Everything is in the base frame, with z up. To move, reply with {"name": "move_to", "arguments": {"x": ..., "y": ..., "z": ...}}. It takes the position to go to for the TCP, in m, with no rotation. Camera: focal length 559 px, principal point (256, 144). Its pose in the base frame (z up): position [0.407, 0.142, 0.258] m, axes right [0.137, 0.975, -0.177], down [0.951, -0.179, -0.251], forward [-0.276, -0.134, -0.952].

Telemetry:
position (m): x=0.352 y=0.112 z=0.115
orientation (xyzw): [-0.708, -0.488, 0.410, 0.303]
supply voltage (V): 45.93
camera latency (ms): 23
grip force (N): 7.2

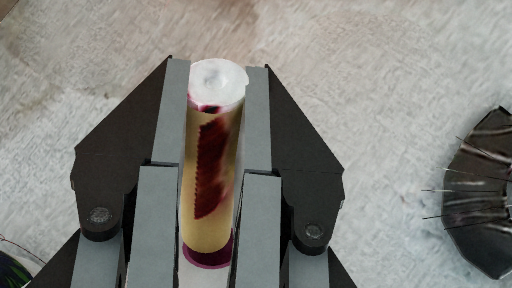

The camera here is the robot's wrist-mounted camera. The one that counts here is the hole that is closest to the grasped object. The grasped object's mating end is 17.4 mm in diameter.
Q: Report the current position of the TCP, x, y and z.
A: x=0.352 y=0.112 z=0.115
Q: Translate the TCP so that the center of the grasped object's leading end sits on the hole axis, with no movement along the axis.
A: {"name": "move_to", "arguments": {"x": 0.354, "y": 0.115, "z": 0.116}}
